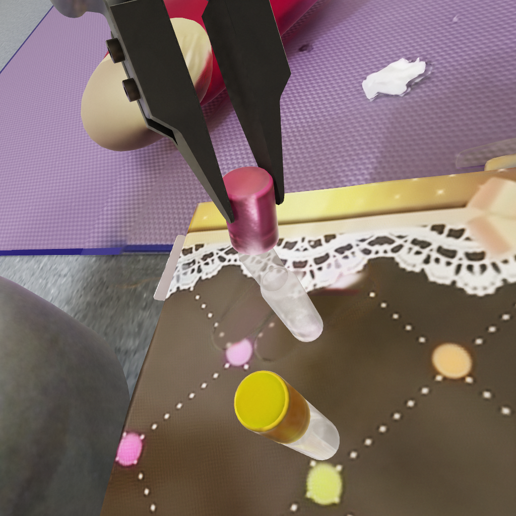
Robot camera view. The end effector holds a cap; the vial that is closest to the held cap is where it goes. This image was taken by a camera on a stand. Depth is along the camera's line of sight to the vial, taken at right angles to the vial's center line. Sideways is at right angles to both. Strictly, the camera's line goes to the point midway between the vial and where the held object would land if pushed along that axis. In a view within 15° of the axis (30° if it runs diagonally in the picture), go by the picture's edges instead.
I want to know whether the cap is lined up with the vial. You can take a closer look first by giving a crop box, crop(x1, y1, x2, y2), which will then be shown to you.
crop(170, 160, 320, 310)
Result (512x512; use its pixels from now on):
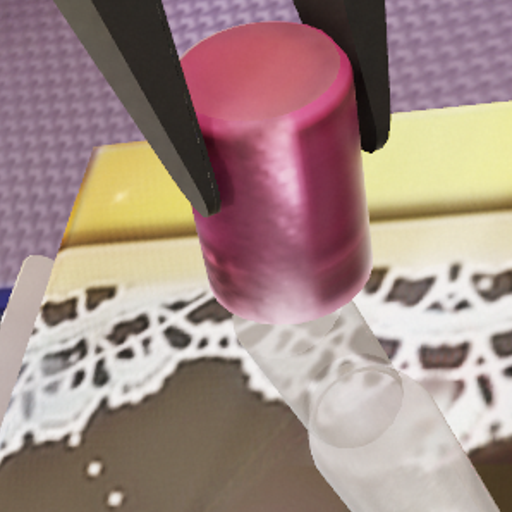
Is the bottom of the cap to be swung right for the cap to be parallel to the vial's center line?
yes
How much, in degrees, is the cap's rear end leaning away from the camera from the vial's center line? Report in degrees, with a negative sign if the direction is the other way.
4
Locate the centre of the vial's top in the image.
[287, 306]
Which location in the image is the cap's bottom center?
[290, 265]
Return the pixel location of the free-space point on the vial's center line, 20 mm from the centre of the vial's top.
[209, 194]
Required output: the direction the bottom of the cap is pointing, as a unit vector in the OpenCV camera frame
[0.12, 0.70, 0.71]
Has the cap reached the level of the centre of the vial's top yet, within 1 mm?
no
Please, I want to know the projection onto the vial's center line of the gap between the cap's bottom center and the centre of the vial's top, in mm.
6.3 mm
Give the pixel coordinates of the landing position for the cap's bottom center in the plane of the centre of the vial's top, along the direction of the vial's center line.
[311, 298]
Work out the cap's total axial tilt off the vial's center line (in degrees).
18 degrees
